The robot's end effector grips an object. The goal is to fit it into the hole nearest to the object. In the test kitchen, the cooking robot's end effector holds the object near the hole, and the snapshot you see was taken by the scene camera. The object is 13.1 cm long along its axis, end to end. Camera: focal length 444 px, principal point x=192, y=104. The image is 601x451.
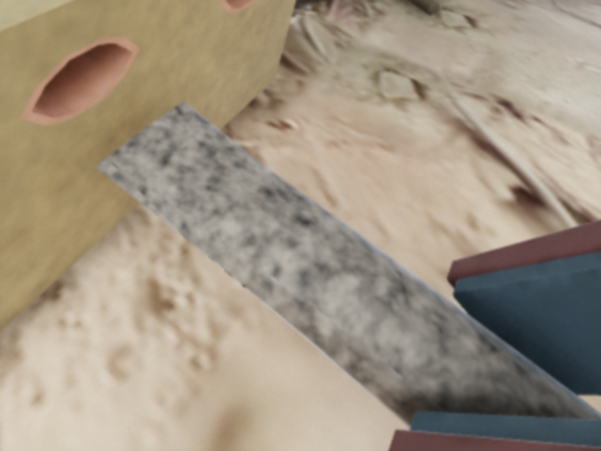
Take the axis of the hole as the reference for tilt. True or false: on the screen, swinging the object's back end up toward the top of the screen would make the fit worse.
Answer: False

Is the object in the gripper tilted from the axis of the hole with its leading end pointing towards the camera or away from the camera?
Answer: towards

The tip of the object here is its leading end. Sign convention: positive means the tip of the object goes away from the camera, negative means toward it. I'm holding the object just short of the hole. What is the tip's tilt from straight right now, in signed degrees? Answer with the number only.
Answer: -6

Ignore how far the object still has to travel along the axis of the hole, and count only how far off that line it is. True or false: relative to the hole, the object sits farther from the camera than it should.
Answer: True

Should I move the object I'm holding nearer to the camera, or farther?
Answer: I should move it nearer.

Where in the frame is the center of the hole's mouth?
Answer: x=86, y=79

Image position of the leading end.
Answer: x=144, y=131

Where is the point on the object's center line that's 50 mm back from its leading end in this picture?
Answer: x=386, y=326

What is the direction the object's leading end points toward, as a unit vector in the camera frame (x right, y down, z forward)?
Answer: [-0.76, -0.57, 0.32]

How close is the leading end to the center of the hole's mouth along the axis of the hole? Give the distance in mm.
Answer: 15 mm

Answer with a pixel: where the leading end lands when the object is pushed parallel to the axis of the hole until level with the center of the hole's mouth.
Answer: x=87, y=95

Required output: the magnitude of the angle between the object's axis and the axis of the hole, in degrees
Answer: 9°
